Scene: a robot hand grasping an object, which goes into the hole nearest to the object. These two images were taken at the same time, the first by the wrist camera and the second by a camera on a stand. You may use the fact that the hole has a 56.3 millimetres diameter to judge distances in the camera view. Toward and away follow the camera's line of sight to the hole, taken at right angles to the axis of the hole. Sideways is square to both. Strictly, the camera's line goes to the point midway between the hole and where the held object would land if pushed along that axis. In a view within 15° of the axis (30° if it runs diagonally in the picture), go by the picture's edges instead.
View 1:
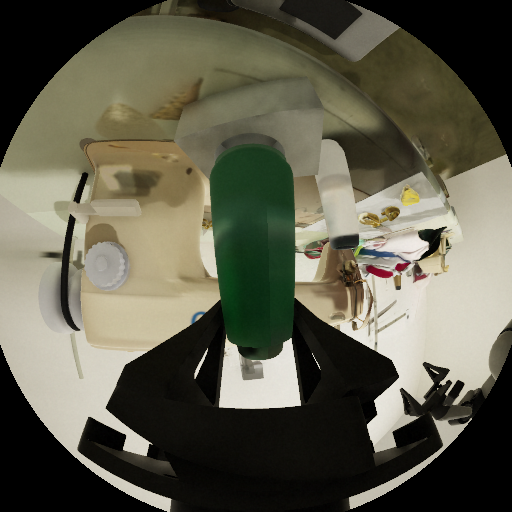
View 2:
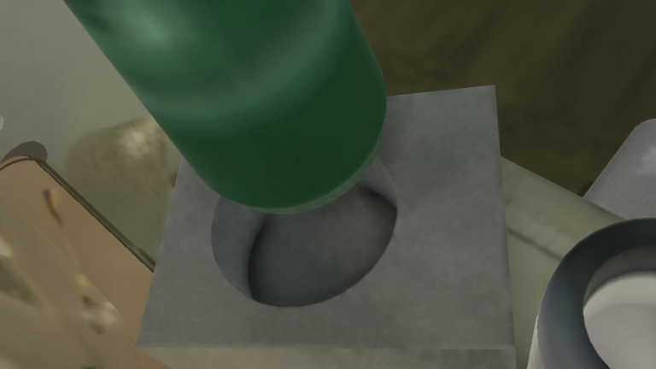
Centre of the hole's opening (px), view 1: [249, 158]
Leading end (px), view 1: [250, 166]
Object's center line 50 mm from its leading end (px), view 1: [254, 237]
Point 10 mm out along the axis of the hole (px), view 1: [250, 167]
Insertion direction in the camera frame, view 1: [-0.06, -0.98, 0.17]
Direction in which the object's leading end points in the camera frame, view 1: [-0.05, -0.99, 0.11]
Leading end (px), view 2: [297, 133]
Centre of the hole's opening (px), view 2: [300, 214]
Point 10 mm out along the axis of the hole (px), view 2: [290, 197]
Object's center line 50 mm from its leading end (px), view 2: [217, 4]
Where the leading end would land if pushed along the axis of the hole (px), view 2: [316, 171]
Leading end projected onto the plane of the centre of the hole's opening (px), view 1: [249, 145]
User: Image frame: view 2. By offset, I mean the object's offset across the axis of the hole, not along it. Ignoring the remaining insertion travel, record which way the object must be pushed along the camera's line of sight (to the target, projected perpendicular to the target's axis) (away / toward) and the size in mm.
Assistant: Toward, 10 mm
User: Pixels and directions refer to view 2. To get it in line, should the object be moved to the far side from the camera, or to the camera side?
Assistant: To the camera side, 10 mm.
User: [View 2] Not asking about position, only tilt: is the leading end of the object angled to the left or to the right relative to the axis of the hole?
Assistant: Right
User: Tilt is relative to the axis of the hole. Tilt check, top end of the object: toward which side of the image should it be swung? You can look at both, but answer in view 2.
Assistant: Right
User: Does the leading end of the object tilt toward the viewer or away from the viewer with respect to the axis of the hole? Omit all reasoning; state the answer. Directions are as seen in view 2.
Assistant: Away
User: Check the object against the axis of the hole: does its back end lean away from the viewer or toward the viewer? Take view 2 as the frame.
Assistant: Toward
